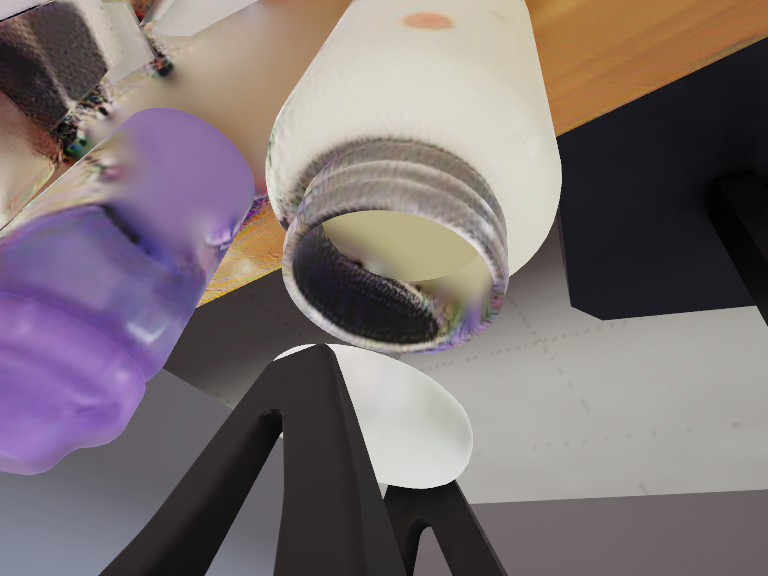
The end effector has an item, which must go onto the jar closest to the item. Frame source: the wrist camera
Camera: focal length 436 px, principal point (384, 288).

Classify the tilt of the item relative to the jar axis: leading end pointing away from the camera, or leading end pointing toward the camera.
toward

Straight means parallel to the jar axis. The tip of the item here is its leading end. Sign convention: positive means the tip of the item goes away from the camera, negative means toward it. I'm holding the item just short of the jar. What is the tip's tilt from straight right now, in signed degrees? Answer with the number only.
-5.7

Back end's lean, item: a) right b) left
b

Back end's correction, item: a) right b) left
a

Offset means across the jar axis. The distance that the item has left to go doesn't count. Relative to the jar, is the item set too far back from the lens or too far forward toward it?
Too far back from the lens, 26 mm.
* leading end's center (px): (373, 391)
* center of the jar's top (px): (390, 291)
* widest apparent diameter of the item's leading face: 191 px
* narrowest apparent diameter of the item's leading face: 74 px
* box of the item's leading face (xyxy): [285, 338, 466, 433]
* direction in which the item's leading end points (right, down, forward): [0.30, -0.76, 0.57]
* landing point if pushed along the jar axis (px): (379, 356)
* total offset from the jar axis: 26 mm
